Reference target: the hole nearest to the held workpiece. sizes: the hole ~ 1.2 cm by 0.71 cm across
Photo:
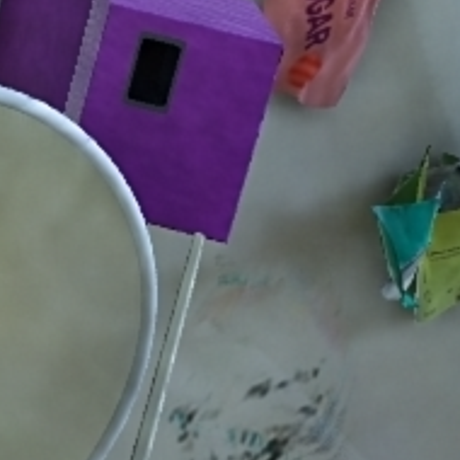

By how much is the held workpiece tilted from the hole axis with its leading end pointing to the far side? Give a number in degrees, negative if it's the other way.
5

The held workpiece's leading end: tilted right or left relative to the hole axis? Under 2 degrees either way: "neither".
right
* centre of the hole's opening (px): (154, 72)
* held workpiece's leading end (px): (196, 250)
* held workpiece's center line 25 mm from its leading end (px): (173, 333)
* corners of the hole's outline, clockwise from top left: (143, 37), (181, 46), (164, 107), (126, 98)
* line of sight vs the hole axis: 16 degrees
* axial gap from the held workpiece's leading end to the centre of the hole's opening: 79.0 mm
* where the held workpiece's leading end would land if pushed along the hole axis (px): (150, 80)
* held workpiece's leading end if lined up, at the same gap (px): (201, 239)
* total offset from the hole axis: 1.6 mm
